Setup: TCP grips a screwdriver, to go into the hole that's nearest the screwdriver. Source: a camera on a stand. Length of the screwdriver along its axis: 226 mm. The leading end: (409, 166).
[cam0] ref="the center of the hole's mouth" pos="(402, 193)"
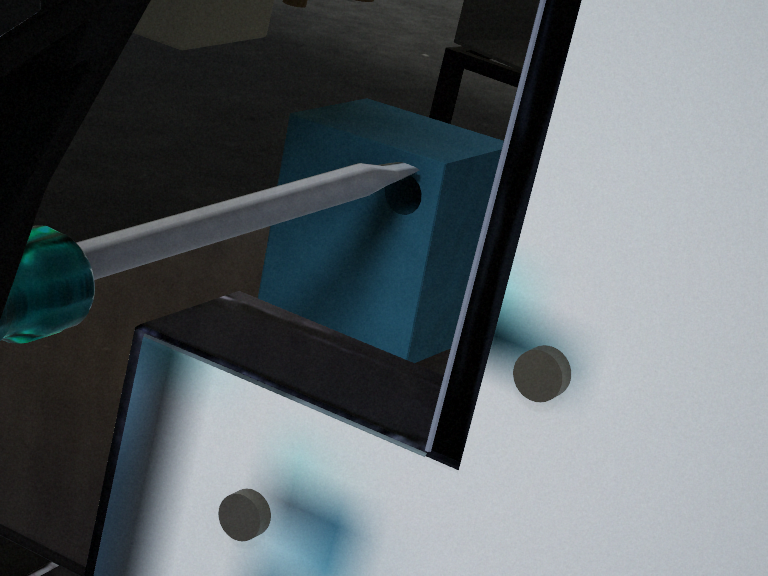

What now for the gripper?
Move the screwdriver 5.8 mm toward the bottom of the picture and 5.4 mm to the far side. Then guide it straight in.
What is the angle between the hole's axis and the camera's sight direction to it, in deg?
31
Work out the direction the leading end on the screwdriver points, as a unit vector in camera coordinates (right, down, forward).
[0.51, -0.18, 0.84]
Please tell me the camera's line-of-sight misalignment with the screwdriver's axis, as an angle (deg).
31
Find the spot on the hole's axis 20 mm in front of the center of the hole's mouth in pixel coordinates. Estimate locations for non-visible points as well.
(359, 205)
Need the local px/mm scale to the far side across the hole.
3.6
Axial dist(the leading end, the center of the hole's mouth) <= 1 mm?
No
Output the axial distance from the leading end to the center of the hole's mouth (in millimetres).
3.1
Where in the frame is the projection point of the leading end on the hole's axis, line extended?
(396, 195)
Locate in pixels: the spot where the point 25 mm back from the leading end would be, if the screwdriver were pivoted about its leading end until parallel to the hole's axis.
(354, 180)
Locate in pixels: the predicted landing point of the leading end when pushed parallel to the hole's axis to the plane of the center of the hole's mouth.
(415, 164)
